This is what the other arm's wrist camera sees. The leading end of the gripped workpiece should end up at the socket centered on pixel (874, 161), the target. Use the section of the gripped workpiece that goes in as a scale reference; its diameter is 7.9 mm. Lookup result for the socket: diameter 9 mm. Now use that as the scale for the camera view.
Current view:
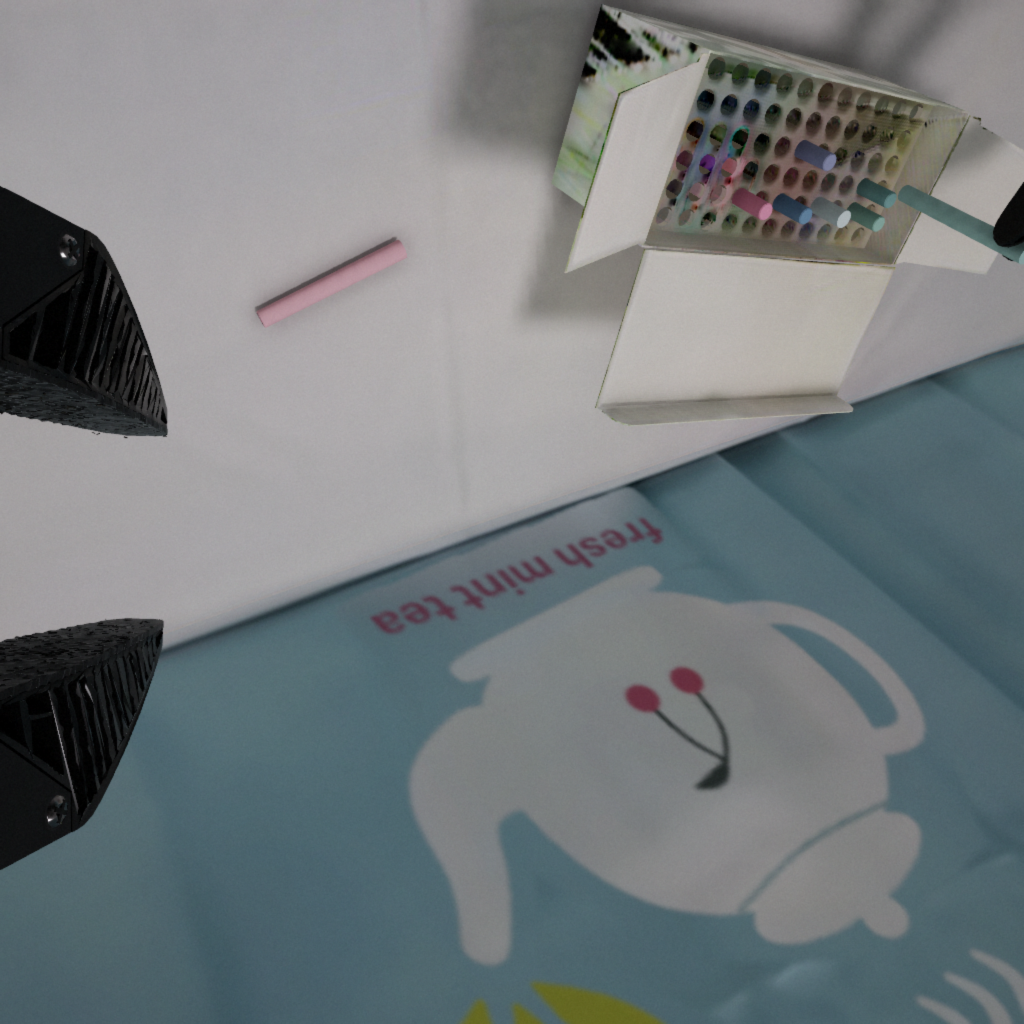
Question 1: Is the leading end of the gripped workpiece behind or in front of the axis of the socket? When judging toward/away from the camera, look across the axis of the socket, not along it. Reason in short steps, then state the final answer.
Leading end at (903,192), socket at (874,161)
Gap along the axis ≈ 25.7 mm
Pushed straight in, it lands at (864,173)
Its miss has a component of 3.1 px toward the viewer
Scale that way ≈ 1.21 px/mm
Offset = 3.1 / 1.21 = 2.6 mm
Answer: in front
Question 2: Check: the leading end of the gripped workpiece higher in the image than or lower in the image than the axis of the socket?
lower
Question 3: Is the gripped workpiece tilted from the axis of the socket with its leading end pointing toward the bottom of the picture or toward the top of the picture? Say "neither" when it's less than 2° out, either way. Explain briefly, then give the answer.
Leading end at (903,192)
50 mm back along its center line: (987,235)
If it were straight, that would be at (989,233)
The difference has a component of 2.0 px toward the bottom of the picture
At about 2.54 px/mm, that's 2.0 / 2.54 = 0.8 mm
Its rear end leans asin(0.8 / 50) = 1° that way, so its leading end points toward the top of the picture
Answer: neither
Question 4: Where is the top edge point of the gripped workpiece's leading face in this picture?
(908,184)
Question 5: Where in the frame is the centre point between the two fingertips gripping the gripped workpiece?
(999,246)
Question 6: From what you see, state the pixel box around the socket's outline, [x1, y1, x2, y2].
[867, 152, 881, 170]
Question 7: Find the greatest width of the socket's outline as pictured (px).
20
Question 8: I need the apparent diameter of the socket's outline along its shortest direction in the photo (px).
11
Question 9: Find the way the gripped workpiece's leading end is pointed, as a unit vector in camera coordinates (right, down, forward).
[-0.47, -0.60, 0.64]
